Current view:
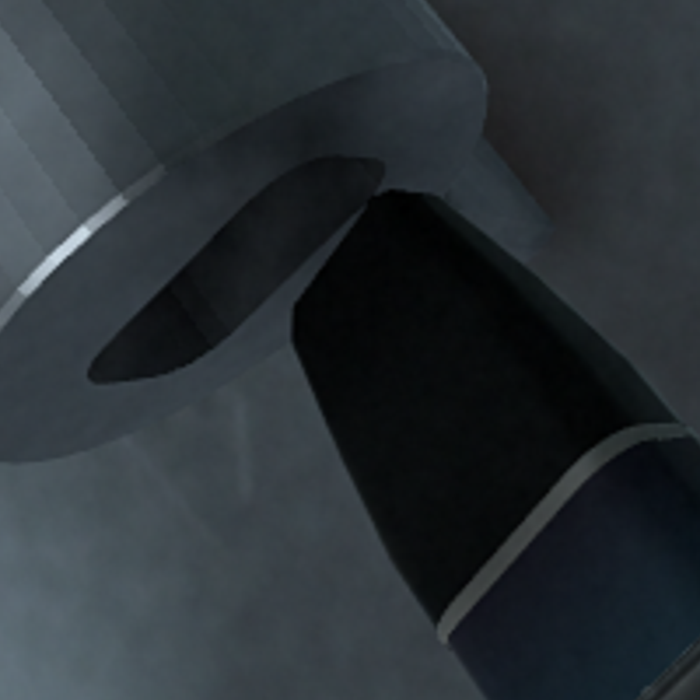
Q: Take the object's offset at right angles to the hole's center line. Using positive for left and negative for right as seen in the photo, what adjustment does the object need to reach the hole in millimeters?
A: +7.4 mm
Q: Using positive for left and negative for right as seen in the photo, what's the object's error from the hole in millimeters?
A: -7.4 mm
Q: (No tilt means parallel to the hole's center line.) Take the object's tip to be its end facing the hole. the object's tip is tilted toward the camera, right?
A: no
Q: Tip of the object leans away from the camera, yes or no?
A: Yes
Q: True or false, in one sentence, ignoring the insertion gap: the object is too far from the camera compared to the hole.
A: True, it is too far from the camera.
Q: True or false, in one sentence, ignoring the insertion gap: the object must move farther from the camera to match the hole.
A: False, it must not move farther from the camera.
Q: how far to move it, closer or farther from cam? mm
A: closer, 3.8 mm
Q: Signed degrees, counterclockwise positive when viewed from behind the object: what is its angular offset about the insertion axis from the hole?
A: +7
